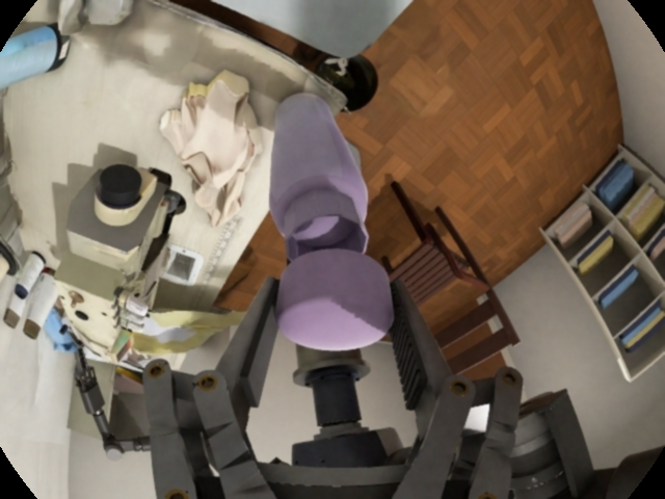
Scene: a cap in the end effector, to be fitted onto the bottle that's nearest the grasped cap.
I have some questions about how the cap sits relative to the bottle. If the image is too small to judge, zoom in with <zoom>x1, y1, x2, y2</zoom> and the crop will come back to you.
<zoom>210, 160, 420, 370</zoom>
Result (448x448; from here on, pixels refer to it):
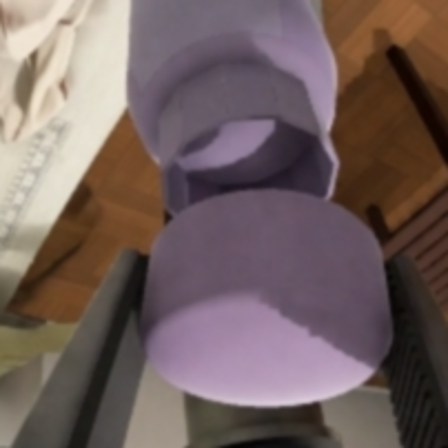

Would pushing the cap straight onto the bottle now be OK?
Not yet. Tilt the cap's rear end 9° right, pivoting on its leading end. Then push it straight on.

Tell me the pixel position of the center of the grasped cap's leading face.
(266, 265)

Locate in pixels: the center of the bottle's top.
(250, 185)

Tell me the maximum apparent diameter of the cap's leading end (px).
228 px

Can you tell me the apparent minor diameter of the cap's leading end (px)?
135 px

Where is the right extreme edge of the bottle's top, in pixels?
(339, 168)

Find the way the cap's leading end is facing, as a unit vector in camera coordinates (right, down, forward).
[0.01, -0.73, 0.68]

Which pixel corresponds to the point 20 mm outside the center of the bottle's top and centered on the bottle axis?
(261, 242)

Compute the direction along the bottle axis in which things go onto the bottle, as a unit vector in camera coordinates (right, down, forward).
[-0.15, -0.72, 0.68]

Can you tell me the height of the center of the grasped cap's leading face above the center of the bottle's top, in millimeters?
27 mm

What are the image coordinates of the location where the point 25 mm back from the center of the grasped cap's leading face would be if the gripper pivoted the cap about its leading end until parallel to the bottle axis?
(283, 356)

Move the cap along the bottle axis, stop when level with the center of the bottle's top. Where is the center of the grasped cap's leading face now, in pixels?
(250, 185)
